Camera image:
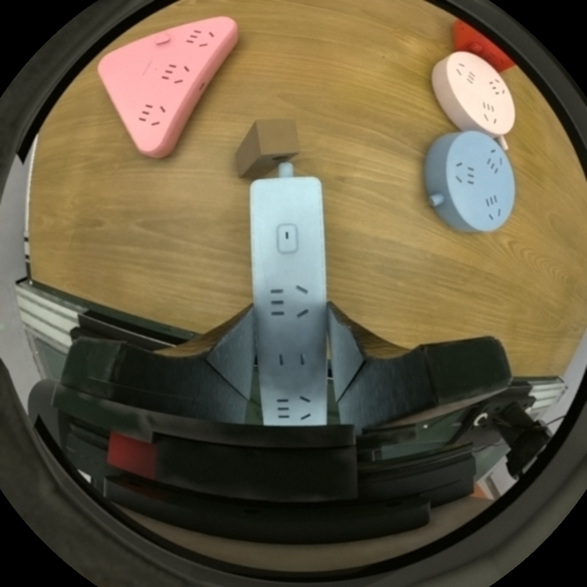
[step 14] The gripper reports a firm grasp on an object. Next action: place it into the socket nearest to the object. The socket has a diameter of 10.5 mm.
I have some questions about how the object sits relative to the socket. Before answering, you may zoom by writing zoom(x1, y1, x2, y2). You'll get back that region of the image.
zoom(230, 120, 330, 220)
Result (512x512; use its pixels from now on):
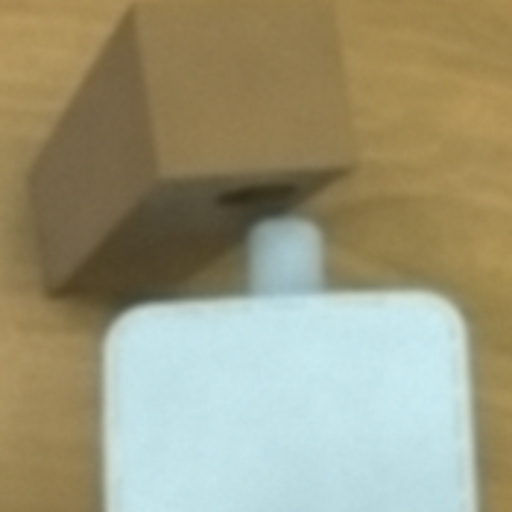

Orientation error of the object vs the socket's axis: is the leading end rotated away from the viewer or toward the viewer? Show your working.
If it were straight, the object would be seen about 79° from end-on
It's seen about 65° from end-on
Its tail end leans 79 - 65 = 14° toward the viewer, so its leading end points away from the viewer
Answer: away

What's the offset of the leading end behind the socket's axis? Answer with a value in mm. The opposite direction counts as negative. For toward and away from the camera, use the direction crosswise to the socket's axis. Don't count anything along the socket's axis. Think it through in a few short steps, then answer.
Leading end at [284, 231], socket at [256, 194]
Gap along the axis ≈ 3.6 mm
Pushed straight in, it lands at [279, 205]
Its miss has a component of 14.7 px away from the viewer
Scale that way ≈ 1.62 px/mm
Offset = 14.7 / 1.62 = 9.1 mm
Answer: +9.1
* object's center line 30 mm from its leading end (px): [291, 447]
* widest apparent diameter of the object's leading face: 73 px
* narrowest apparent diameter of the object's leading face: 30 px
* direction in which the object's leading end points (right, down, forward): [-0.04, -1.00, -0.09]
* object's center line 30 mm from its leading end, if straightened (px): [318, 452]
